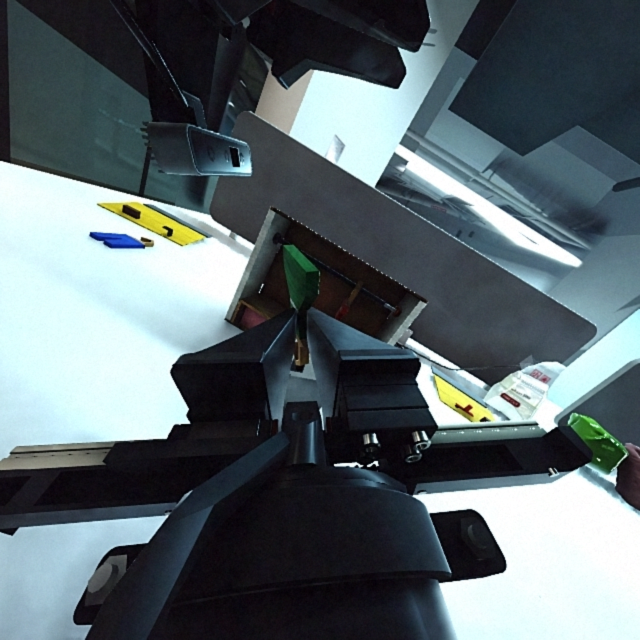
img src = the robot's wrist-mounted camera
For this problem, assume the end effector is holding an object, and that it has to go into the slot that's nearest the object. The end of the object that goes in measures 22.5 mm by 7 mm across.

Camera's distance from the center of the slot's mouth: 17.9 cm
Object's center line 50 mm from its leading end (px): (299, 310)
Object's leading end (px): (300, 364)
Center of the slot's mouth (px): (300, 359)
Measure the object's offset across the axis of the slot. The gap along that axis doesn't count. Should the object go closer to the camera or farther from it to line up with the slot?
Farther
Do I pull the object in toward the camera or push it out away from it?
Push it out away from the camera, 11.2 mm.
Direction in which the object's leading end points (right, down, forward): [-0.05, 0.81, 0.58]
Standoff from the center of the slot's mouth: 5.8 mm
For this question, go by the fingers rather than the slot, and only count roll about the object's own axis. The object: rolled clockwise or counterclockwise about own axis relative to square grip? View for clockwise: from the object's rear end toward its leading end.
Counterclockwise
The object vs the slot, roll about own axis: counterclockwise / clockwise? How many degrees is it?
Counterclockwise, 33.0 deg
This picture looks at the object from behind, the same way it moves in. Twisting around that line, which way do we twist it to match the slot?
Clockwise.
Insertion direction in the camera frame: [-0.04, 0.82, 0.57]
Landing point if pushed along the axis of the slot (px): (300, 369)
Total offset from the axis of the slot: 11.3 mm
